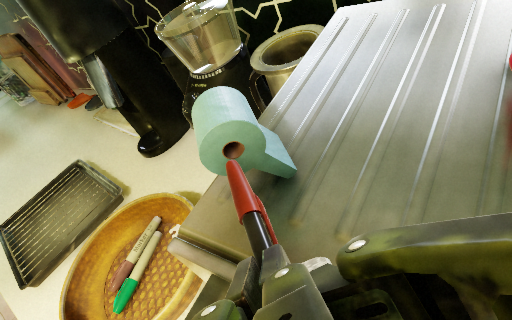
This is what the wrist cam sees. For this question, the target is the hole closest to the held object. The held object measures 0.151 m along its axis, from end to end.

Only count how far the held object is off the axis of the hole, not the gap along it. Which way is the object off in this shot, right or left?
It's off to the left.
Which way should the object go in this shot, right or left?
It should go right.
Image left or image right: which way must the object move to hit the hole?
Image right
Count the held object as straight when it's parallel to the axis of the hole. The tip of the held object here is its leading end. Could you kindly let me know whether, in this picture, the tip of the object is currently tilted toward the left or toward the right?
The tip is tilted toward the left.
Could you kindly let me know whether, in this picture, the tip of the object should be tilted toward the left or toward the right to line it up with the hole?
The tip should be tilted toward the right.
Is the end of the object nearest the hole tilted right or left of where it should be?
left
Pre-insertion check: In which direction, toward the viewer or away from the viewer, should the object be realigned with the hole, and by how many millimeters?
Away from the viewer, 1.6 mm
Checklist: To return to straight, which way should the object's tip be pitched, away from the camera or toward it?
The tip should be pitched 4° away from the camera.
